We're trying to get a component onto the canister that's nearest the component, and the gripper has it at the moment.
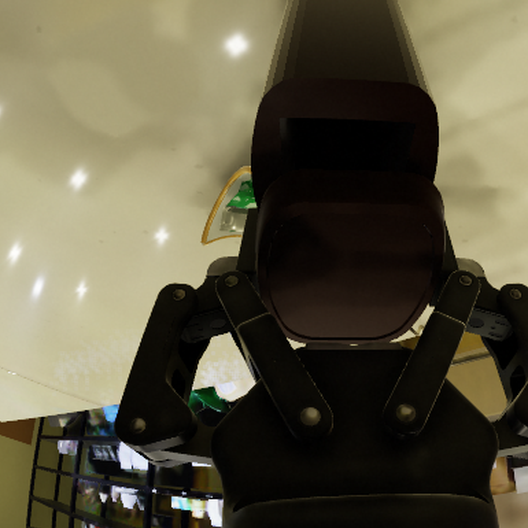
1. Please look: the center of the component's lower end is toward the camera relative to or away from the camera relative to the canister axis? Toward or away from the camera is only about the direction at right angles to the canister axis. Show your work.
Leading end at (347, 264), canister at (342, 189)
Gap along the axis ≈ 13.1 mm
Pushed straight on, it lands at (346, 238)
Its miss has a component of 48.3 px away from the camera
Scale that way ≈ 1.68 px/mm
Offset = 48.3 / 1.68 = 28.8 mm
Answer: away
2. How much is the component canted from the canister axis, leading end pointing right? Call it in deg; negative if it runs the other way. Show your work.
Leading end at (347, 264)
10 mm back along its center line: (348, 285)
If it were straight, that would be at (347, 286)
The difference has a component of 0.2 px right
At about 2.61 px/mm, that's 0.2 / 2.61 = 0.1 mm
Its rear end leans asin(0.1 / 10) = 1° that way, so its leading end points left
Answer: -1
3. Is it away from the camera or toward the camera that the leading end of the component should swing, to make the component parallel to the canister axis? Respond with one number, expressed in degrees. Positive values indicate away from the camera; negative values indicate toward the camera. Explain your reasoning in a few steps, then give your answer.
Leading end at (347, 264)
10 mm back along its center line: (348, 285)
If it were straight, that would be at (347, 286)
The difference has a component of 0.7 px toward the camera
At about 1.34 px/mm, that's 0.7 / 1.34 = 0.5 mm
Its rear end leans asin(0.5 / 10) = 3° that way, so its leading end points away from the camera
Answer: -3
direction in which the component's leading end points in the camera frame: [-0.03, -0.81, 0.59]
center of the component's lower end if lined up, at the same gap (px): (343, 217)
